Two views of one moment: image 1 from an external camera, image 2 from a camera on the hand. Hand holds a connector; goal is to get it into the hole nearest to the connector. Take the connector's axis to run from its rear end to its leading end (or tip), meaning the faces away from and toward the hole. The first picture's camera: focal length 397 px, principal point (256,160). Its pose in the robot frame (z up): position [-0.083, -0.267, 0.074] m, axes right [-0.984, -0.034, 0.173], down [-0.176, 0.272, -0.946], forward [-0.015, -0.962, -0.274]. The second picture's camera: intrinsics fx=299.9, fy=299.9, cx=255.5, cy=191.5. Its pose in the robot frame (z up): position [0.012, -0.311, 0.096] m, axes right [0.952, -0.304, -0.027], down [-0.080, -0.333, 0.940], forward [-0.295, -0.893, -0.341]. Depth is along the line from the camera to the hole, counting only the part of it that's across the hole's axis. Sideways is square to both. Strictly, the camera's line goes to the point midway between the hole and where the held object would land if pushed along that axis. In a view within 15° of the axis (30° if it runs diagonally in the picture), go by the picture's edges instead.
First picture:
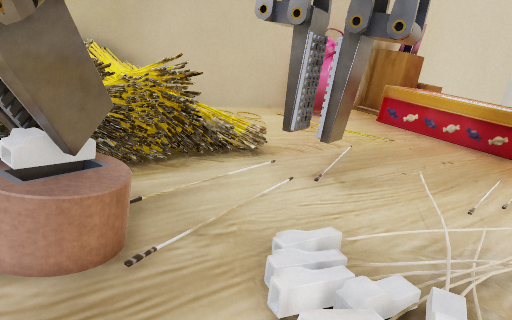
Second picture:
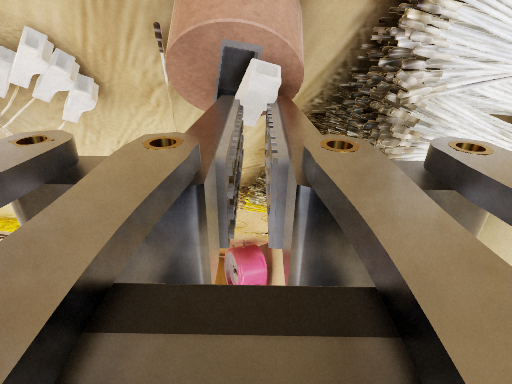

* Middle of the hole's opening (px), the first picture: (57,168)
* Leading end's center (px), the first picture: (50,159)
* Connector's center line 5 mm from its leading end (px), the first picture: (50,145)
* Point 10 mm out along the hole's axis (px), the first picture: (58,138)
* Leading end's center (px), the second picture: (253,88)
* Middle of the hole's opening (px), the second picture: (235,80)
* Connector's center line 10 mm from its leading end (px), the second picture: (252,112)
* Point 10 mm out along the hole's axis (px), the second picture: (233,104)
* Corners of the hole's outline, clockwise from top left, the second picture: (223,45), (258,52), (243,106), (216,102)
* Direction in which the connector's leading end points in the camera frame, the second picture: [0.02, -0.93, 0.35]
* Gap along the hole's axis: 0.6 mm
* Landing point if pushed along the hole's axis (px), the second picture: (253,87)
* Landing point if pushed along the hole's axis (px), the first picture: (50,161)
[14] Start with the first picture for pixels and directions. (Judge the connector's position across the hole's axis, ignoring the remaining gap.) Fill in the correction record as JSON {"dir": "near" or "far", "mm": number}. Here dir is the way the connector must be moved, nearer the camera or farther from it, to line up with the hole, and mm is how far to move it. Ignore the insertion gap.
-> {"dir": "near", "mm": 6.7}
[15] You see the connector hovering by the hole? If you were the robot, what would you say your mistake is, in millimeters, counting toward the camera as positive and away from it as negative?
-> -6.7 mm
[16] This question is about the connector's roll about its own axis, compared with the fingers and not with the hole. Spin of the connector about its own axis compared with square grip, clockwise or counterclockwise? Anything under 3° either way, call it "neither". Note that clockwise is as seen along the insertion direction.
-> Clockwise
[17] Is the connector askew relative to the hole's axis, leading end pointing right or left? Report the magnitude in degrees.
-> Right, 1°
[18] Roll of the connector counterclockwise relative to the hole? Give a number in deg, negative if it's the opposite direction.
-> -7
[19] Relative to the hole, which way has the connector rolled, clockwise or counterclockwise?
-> Clockwise
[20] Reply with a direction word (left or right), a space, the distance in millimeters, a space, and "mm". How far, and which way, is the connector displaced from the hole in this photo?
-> left 2.0 mm
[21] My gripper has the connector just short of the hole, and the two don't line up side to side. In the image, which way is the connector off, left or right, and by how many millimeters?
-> Left, 2.0 mm
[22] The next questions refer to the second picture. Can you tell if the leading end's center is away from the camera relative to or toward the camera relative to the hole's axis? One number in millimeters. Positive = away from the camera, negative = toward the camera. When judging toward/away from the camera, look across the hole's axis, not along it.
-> 2.9
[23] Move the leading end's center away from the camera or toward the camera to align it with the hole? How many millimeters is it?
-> Toward, 2.9 mm
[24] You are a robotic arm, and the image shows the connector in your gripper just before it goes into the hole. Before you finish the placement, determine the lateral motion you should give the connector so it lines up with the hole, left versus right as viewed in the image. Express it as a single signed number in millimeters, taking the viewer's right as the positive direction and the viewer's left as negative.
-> -6.4 mm
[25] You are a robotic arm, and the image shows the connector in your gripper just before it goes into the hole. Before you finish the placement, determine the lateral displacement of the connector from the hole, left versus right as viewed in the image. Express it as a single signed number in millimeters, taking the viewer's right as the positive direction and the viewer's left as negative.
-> +6.4 mm
